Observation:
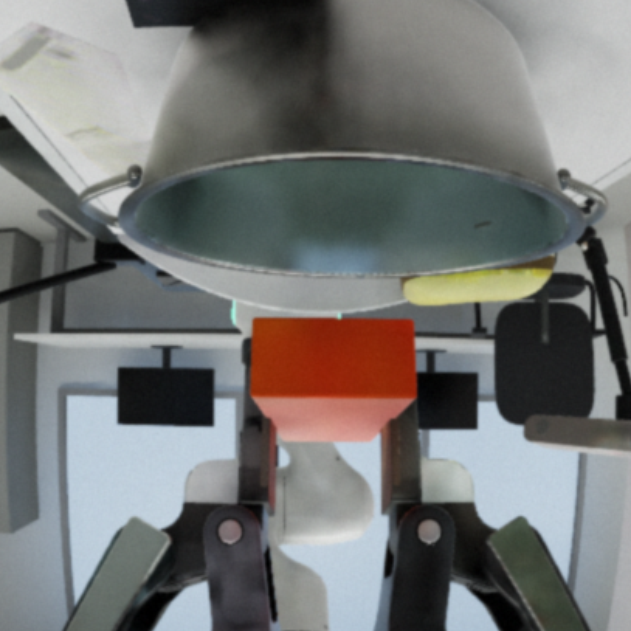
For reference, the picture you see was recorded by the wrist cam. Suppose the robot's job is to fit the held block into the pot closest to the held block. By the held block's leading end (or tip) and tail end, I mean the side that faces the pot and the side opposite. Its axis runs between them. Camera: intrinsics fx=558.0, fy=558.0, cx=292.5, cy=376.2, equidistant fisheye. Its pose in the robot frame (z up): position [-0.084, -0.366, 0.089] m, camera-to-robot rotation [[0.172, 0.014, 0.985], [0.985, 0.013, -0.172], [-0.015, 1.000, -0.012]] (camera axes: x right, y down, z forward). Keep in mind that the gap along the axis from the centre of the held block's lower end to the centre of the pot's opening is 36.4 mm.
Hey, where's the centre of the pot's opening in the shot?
(350, 236)

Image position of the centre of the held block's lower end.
(329, 369)

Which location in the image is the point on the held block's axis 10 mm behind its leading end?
(328, 408)

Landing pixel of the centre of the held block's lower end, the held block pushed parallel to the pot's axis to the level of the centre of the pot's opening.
(330, 229)

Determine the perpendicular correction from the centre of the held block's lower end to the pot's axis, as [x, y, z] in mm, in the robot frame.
[7.4, 4.8, 0.0]

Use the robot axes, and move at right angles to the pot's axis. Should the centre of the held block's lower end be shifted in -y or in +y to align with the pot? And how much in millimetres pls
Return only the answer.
4.8 mm +y

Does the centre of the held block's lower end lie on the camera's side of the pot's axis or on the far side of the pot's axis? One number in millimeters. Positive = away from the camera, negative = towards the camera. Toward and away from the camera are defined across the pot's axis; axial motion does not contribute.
-7.0

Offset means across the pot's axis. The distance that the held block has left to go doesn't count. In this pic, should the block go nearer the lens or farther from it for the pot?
Farther

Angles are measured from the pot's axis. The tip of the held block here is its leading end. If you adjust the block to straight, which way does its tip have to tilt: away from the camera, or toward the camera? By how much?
Toward the camera, 11.1 degrees

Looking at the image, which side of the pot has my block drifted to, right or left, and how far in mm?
Left, 5.5 mm

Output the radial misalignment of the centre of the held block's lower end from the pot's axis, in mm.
8.8
